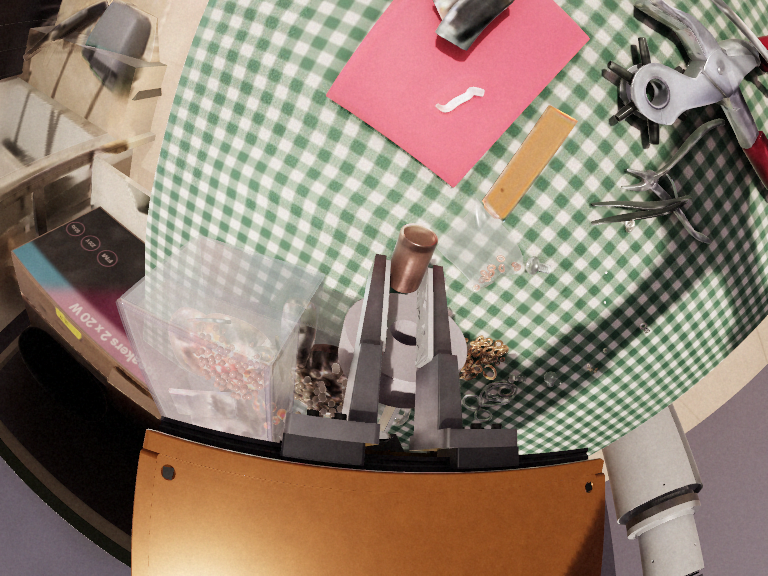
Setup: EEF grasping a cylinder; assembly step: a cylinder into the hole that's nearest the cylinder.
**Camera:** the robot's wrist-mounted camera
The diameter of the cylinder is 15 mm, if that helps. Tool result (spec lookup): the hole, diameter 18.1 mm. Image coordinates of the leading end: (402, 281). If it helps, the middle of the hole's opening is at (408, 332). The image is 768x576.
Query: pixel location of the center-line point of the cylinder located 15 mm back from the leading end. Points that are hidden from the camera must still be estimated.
(412, 255)
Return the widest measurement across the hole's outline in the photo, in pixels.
37
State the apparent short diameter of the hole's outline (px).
24
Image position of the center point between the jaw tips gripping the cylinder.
(404, 272)
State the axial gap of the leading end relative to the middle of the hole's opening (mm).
29.8
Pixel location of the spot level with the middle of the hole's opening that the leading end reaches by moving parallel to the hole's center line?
(385, 331)
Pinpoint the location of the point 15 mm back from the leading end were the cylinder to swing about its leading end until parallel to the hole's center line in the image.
(411, 252)
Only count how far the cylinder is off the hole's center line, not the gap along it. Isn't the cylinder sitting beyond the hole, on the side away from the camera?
No
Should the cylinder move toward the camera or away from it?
away
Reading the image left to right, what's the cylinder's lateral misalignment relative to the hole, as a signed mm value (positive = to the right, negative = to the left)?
-10.4 mm
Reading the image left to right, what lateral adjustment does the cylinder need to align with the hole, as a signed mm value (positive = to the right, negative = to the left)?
+10.4 mm
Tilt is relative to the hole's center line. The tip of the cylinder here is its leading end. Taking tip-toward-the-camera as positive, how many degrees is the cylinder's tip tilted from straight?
-9 degrees
